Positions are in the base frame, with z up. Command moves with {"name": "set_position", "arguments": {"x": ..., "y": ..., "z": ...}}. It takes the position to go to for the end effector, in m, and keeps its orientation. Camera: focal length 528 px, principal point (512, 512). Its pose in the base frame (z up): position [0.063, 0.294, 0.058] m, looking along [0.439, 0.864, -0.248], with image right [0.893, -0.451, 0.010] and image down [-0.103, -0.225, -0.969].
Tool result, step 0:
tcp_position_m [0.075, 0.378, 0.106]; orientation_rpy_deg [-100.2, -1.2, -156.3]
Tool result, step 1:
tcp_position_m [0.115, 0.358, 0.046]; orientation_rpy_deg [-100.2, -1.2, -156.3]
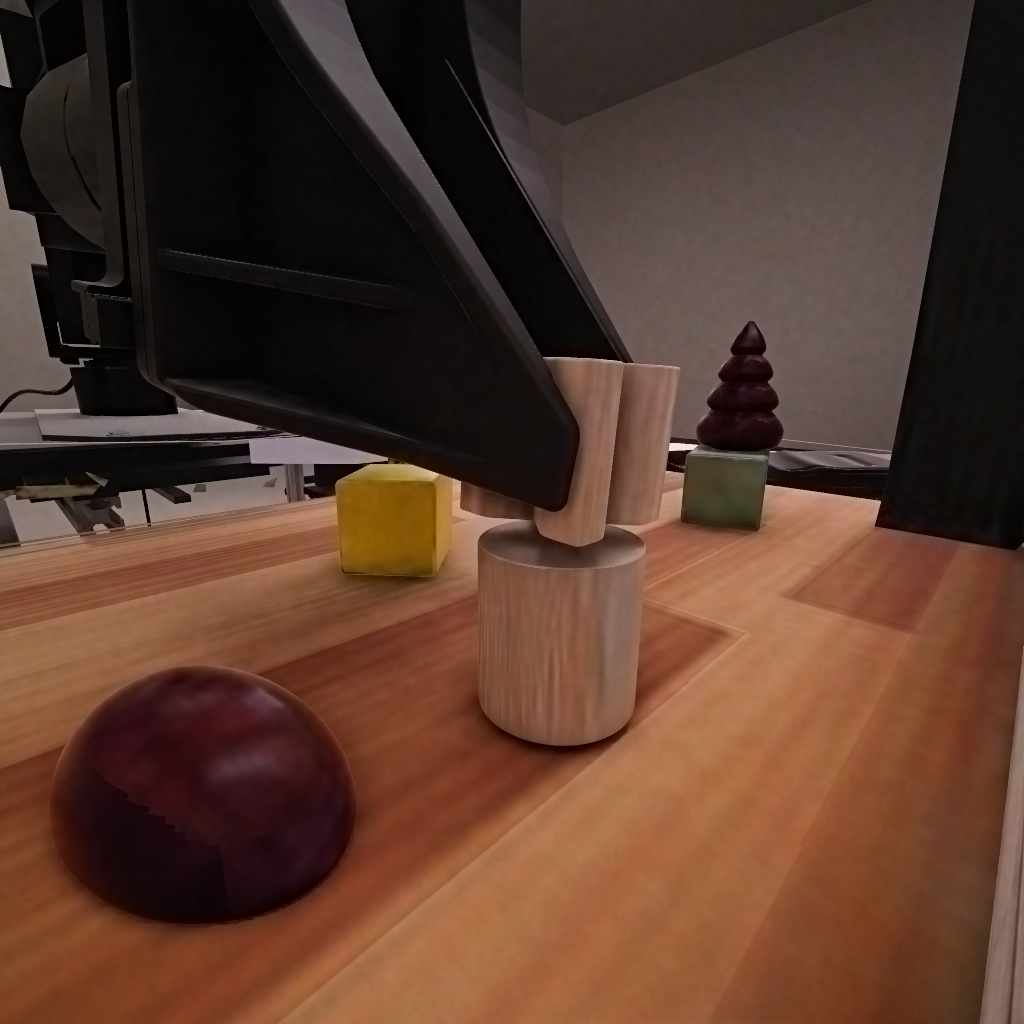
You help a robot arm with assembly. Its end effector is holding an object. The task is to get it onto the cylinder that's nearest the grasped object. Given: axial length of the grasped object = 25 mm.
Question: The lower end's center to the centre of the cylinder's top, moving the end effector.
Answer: {"name": "set_position", "arguments": {"x": 0.115, "y": 0.357, "z": 0.042}}
